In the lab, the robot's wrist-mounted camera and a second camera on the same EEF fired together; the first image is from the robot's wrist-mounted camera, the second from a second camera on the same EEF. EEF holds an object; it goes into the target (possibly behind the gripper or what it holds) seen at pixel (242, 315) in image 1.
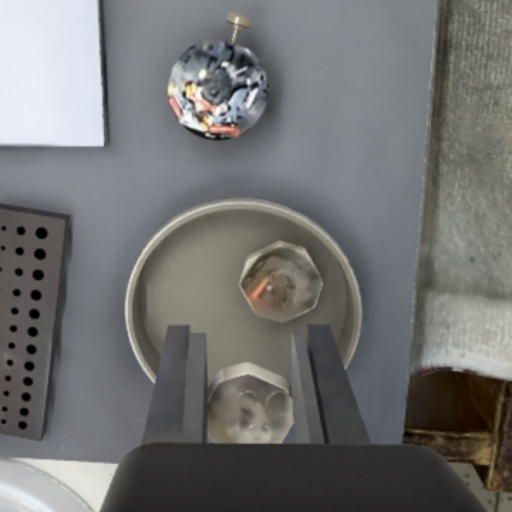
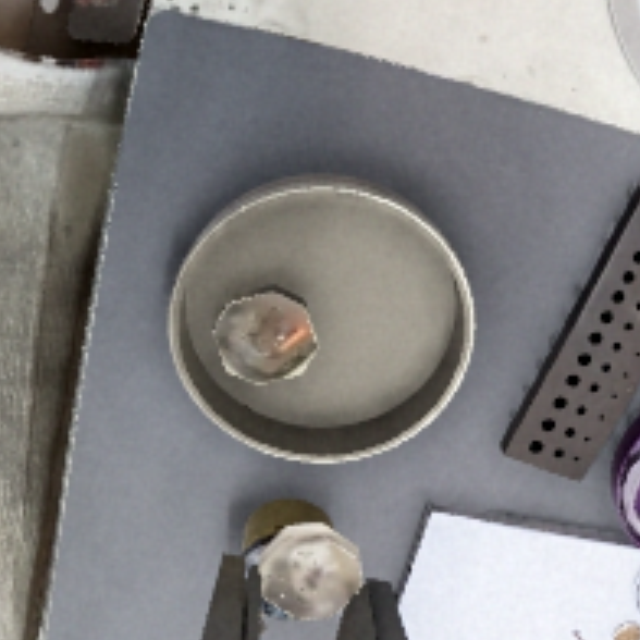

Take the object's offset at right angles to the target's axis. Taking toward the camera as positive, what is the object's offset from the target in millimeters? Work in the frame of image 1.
10.4 mm
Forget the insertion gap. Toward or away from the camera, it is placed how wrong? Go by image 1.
Too much toward the camera
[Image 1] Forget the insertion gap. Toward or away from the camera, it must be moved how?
Away from the camera
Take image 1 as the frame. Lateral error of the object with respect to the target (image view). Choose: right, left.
Right
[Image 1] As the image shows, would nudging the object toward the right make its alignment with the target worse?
Yes
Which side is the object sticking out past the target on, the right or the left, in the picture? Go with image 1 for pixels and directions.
right
